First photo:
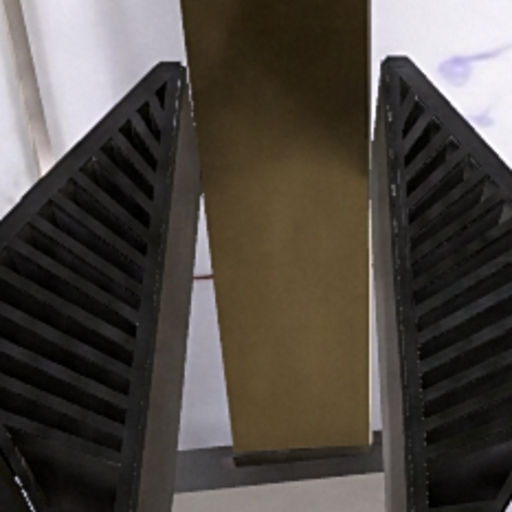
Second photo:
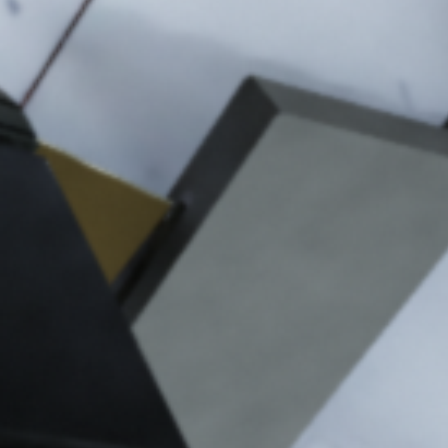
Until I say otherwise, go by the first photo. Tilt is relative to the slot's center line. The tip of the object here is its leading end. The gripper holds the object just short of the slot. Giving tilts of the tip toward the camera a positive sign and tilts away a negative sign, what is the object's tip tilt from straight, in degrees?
+12.8°

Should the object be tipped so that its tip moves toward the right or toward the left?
Its tip should move toward the right.

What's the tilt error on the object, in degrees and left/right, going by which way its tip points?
6.5° left

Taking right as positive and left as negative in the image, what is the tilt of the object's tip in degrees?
-6.5°

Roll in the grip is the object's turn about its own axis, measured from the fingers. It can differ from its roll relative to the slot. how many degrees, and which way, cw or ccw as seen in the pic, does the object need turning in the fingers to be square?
2.2° cw
